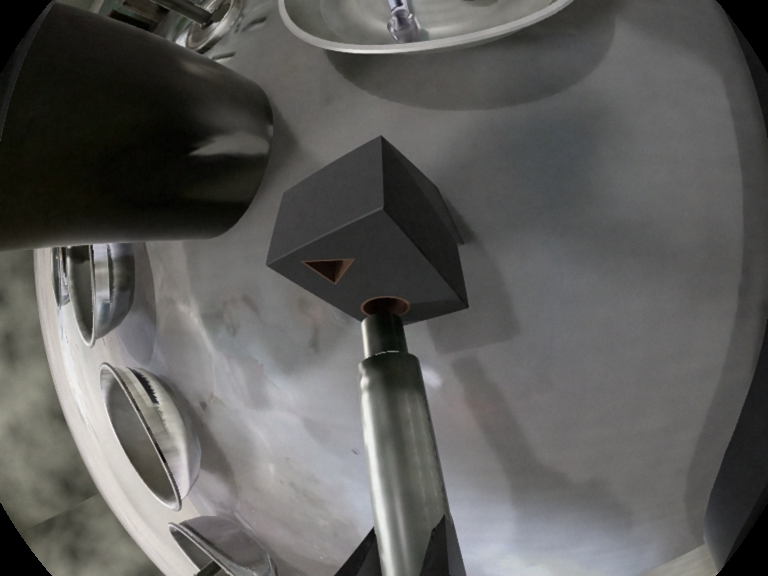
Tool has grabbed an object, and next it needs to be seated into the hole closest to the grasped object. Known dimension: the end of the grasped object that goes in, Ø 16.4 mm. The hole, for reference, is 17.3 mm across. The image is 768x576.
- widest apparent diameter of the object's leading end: 42 px
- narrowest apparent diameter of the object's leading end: 23 px
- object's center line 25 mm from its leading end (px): (390,382)
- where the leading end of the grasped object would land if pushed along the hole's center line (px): (381,314)
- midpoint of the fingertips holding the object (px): (417,511)
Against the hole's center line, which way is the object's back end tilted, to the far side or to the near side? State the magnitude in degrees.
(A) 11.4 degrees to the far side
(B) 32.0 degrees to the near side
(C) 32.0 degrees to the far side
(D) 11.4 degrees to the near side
D
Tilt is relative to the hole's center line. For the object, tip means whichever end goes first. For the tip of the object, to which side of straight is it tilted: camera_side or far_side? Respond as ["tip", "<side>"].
["tip", "far_side"]
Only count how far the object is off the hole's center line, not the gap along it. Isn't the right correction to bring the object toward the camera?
Yes
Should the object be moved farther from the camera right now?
No
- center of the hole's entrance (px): (385,307)
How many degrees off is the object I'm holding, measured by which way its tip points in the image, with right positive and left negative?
-5.9°
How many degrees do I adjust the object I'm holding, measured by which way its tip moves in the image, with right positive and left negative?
5.9°
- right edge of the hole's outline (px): (407,307)
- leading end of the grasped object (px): (381,324)
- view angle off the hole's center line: 63.7 degrees
